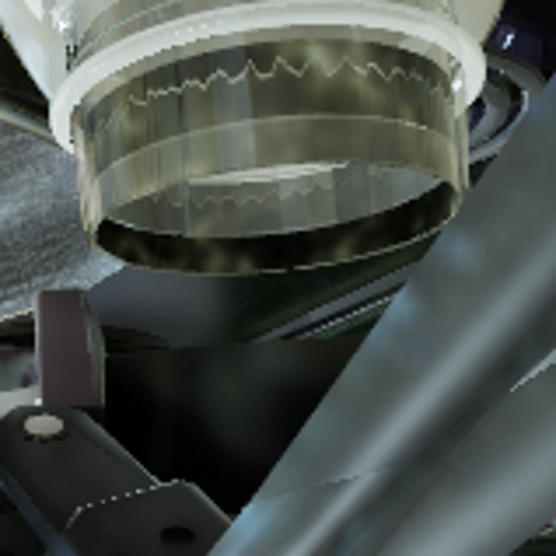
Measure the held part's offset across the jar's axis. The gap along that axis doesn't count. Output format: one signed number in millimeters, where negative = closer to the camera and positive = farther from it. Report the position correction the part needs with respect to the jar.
-8.2
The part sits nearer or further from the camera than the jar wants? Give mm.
Further, 8.2 mm.
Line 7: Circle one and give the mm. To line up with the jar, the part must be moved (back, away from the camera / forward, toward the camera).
Forward, toward the camera, 8.2 mm
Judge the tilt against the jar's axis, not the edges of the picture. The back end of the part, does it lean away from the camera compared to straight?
Yes
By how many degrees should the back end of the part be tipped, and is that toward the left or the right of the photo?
2°, toward the right.
